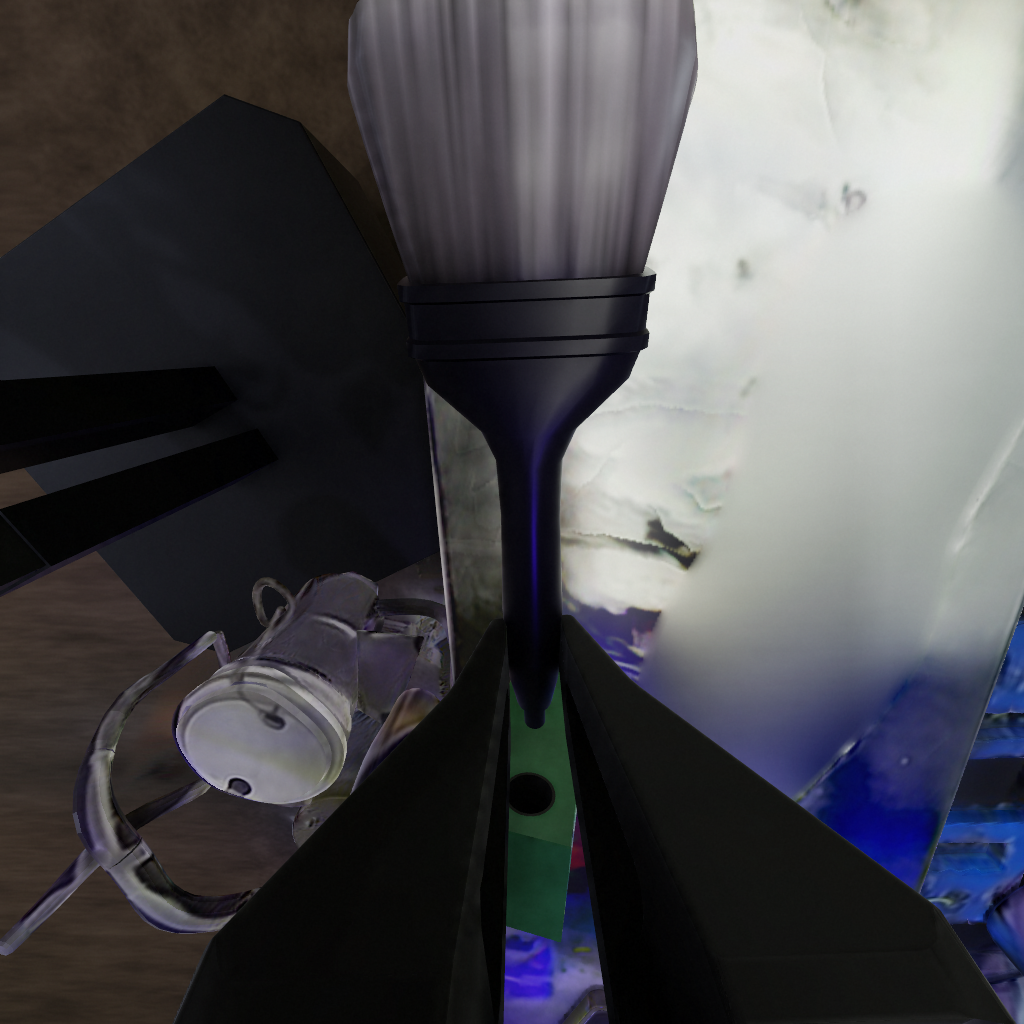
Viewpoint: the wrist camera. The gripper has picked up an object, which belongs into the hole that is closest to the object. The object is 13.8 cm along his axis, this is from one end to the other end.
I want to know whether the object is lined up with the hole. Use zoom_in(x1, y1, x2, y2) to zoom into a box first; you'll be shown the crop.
zoom_in(310, 530, 650, 870)
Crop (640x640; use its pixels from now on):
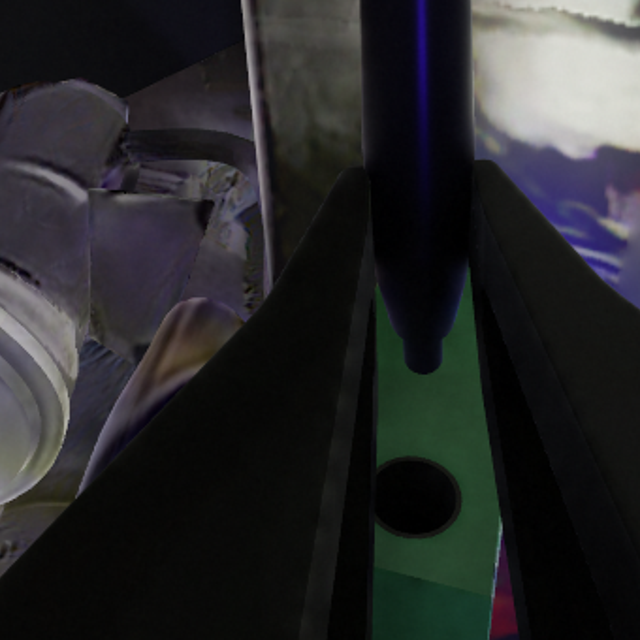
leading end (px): [423, 355]
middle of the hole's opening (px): [413, 495]
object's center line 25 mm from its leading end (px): [420, 244]
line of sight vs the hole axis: 40°
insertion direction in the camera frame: [-0.03, 0.94, 0.33]
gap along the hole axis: 27 mm
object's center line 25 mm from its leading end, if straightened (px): [432, 206]
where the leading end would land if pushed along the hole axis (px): [414, 496]
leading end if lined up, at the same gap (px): [421, 354]
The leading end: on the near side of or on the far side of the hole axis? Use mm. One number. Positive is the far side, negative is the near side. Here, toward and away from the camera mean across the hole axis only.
0
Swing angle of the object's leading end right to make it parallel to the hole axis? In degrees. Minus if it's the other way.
-3
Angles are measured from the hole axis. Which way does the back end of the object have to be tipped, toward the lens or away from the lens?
Away from the lens
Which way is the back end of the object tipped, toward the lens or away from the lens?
Toward the lens
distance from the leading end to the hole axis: 0 mm
